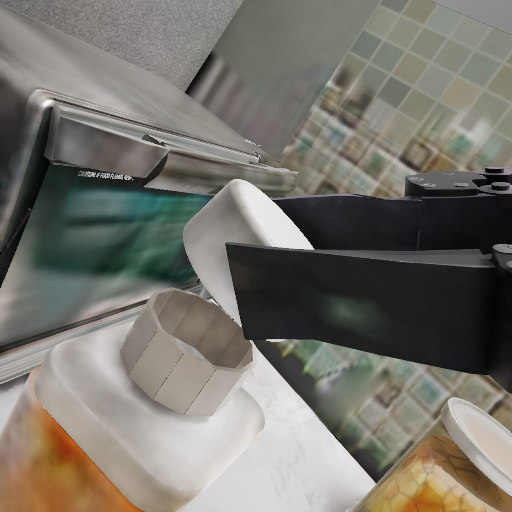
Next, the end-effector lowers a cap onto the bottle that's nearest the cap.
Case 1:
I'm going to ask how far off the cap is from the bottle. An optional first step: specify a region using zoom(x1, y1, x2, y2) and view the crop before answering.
zoom(80, 170, 320, 410)
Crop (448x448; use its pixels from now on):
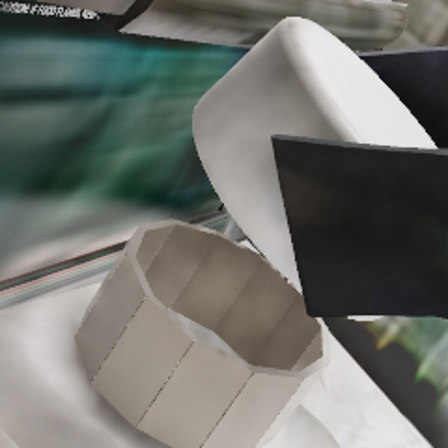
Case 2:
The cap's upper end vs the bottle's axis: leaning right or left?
Right
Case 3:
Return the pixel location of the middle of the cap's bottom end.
(289, 209)
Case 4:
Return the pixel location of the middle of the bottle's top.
(233, 293)
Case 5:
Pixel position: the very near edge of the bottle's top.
(199, 344)
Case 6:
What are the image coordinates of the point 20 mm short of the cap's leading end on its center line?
(388, 125)
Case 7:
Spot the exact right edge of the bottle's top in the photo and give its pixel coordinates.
(331, 359)
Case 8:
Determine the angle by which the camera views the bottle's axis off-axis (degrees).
63°
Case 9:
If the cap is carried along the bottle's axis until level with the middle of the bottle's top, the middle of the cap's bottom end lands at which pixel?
(232, 293)
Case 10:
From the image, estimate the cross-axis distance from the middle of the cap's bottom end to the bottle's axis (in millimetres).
0.2 mm
